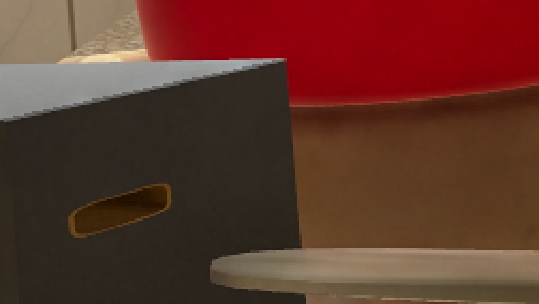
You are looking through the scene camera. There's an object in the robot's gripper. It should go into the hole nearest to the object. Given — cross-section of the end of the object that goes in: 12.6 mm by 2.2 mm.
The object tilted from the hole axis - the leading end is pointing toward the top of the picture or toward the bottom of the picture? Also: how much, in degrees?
down, 2°
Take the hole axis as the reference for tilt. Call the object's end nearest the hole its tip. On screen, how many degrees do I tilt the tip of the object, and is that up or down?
2°, up
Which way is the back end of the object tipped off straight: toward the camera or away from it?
The back end is tipped away from the camera.
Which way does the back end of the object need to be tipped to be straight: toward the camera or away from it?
The back end needs to be tipped toward the camera.
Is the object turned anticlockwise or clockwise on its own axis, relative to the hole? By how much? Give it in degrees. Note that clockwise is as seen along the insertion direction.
clockwise, 1°
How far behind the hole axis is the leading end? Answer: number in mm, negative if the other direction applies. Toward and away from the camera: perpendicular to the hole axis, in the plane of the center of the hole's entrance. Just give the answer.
-2
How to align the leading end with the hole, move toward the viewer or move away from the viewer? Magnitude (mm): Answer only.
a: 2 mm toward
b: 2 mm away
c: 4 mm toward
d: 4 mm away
b
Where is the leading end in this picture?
x=216, y=266
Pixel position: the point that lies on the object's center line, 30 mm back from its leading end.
x=479, y=275
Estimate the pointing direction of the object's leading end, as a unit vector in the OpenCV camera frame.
[-0.87, 0.11, 0.49]
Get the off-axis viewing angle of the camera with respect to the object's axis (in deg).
51°
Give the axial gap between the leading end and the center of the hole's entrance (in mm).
15 mm
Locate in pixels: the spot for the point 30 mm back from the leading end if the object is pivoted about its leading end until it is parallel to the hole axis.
x=470, y=285
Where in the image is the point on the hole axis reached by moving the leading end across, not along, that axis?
x=231, y=215
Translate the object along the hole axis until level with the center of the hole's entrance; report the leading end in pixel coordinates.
x=105, y=258
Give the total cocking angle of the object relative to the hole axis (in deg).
3°
